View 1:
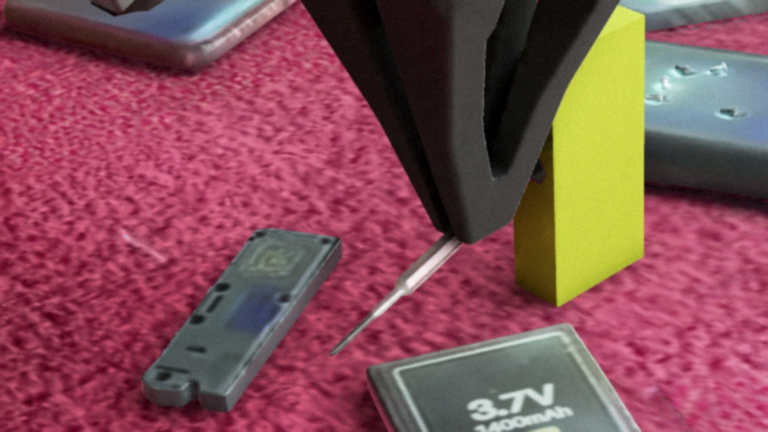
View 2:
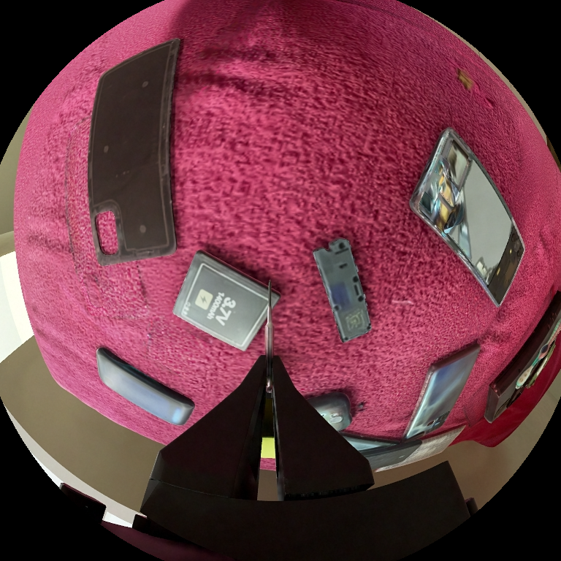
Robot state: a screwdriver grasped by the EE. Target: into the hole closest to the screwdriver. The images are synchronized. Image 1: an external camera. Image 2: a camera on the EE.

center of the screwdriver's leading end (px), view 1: [523, 173]
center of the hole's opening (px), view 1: [534, 169]
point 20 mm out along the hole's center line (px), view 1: [468, 204]
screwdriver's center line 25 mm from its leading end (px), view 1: [449, 244]
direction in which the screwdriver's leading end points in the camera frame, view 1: [0.66, -0.60, 0.45]
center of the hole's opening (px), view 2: [269, 394]
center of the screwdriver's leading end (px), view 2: [269, 391]
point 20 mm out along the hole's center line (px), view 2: [271, 370]
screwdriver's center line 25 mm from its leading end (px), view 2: [269, 352]
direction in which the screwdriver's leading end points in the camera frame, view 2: [-0.01, 0.99, 0.10]
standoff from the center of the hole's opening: 3.3 mm
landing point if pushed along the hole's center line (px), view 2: [269, 394]
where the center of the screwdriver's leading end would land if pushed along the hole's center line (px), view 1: [534, 168]
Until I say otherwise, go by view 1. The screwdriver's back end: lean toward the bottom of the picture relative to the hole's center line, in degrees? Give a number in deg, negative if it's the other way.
13
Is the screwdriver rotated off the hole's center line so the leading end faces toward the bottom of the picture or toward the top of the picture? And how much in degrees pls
13° up
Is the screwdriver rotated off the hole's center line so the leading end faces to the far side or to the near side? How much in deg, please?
5° to the near side
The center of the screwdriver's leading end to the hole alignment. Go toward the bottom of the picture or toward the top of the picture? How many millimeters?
0.2 mm down
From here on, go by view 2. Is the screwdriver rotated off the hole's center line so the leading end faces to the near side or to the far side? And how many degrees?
13° to the near side
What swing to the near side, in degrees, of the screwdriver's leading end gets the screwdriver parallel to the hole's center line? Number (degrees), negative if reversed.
-13
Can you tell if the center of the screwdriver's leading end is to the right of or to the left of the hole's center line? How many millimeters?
0.1 mm right
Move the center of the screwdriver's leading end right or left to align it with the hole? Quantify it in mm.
0.1 mm left
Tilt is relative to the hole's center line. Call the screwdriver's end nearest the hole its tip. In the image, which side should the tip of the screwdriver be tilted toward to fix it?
Left
